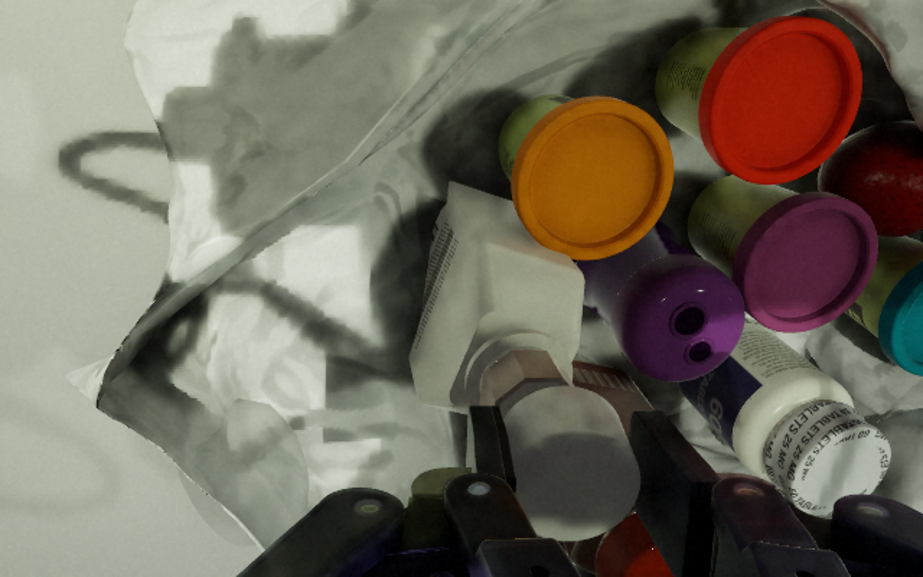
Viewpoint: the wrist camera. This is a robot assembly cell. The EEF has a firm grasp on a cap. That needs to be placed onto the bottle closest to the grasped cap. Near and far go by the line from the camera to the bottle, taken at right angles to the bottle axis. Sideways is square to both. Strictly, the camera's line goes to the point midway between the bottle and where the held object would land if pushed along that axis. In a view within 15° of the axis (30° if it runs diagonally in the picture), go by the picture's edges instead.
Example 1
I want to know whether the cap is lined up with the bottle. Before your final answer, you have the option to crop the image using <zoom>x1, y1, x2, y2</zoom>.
<zoom>450, 320, 660, 530</zoom>
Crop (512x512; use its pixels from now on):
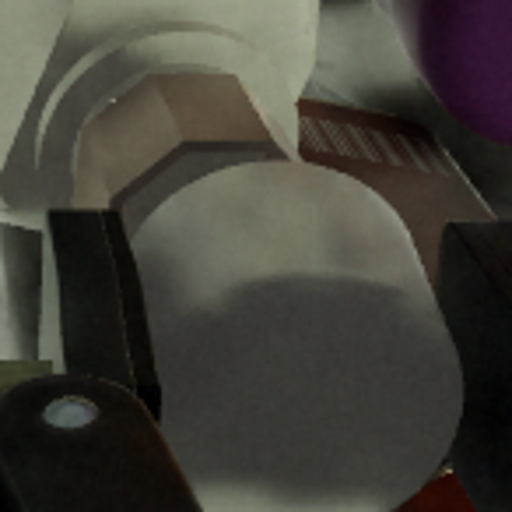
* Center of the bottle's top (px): (212, 239)
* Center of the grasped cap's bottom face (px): (267, 296)
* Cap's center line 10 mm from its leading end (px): (284, 358)
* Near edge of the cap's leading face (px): (210, 173)
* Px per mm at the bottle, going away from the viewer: 7.8
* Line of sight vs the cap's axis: 35 deg
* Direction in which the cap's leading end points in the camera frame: [-0.03, -0.37, 0.93]
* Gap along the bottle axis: 11 mm
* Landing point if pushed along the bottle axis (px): (235, 232)
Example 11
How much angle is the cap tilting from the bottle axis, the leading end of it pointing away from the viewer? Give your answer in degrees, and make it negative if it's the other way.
+6
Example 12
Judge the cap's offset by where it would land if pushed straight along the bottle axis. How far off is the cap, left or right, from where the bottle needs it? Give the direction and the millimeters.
2 mm right
